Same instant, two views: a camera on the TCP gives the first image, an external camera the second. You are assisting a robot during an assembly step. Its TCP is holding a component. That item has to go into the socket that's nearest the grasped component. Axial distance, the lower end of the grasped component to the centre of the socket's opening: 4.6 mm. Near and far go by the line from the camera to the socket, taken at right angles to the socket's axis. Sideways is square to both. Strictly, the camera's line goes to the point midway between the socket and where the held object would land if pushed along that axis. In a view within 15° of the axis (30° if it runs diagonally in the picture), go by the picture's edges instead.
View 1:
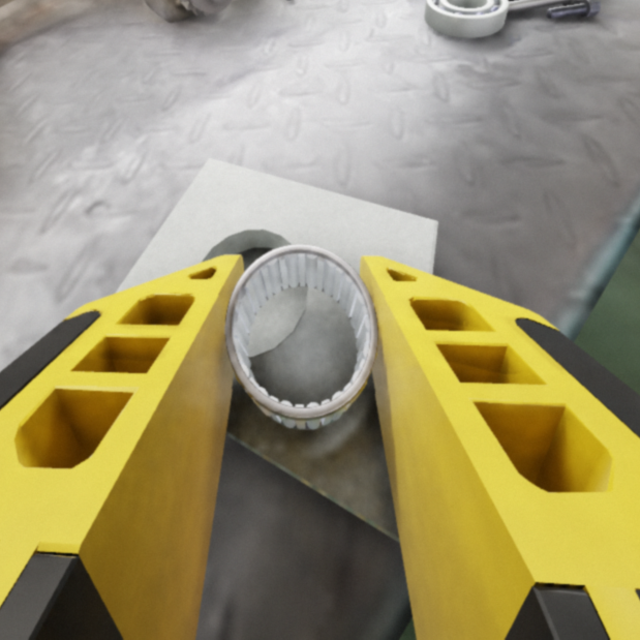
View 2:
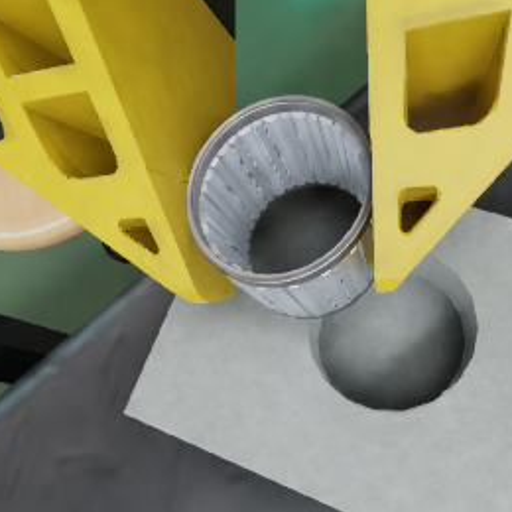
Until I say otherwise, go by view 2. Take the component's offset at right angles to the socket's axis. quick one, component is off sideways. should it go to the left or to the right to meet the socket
to the right
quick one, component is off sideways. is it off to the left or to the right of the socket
to the left
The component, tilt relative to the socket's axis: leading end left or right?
Right
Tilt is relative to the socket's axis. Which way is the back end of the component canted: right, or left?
It's canted left.
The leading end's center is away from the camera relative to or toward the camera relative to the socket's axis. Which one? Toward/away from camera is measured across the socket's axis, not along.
Away
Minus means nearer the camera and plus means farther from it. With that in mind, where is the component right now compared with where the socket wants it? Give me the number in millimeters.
+20.0 mm
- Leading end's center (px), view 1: (302, 345)
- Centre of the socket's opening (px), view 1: (248, 285)
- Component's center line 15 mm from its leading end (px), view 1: (301, 327)
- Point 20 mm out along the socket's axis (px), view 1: (234, 256)
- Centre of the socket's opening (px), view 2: (390, 326)
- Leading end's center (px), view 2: (312, 248)
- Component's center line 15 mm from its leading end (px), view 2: (290, 211)
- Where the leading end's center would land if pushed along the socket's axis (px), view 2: (315, 257)
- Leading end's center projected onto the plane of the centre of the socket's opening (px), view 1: (303, 350)
